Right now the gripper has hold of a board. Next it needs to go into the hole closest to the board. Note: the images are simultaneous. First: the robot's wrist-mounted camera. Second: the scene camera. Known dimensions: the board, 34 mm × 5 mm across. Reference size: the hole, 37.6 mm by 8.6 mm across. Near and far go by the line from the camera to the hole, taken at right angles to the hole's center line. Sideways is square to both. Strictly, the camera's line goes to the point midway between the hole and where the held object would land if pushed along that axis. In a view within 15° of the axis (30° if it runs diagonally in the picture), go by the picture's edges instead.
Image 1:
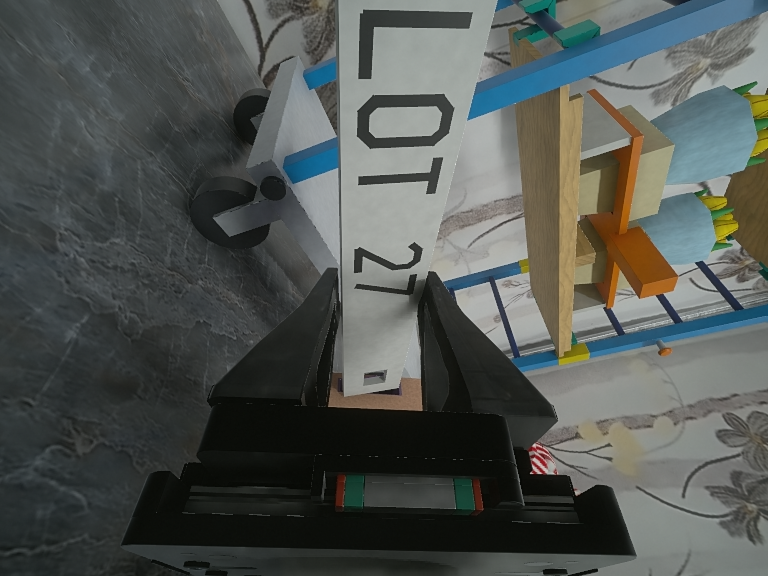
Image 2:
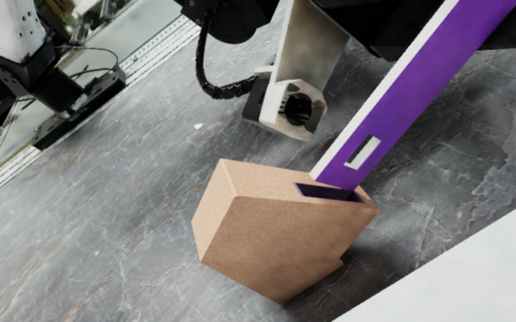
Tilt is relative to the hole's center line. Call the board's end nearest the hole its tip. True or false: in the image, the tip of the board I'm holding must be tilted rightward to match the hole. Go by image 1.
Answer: False

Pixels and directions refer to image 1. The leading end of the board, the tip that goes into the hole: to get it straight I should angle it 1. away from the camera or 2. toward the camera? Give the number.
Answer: 2

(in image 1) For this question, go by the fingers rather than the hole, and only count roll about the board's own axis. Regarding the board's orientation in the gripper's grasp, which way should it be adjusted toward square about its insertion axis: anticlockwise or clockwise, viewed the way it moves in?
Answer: Clockwise

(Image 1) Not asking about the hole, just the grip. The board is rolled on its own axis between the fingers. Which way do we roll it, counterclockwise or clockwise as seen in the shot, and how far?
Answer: Clockwise, 12°

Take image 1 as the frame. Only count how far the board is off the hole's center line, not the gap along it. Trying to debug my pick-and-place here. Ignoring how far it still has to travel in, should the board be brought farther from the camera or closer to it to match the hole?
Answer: Farther

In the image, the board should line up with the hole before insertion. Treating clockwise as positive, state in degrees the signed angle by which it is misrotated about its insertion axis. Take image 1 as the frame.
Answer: -9°
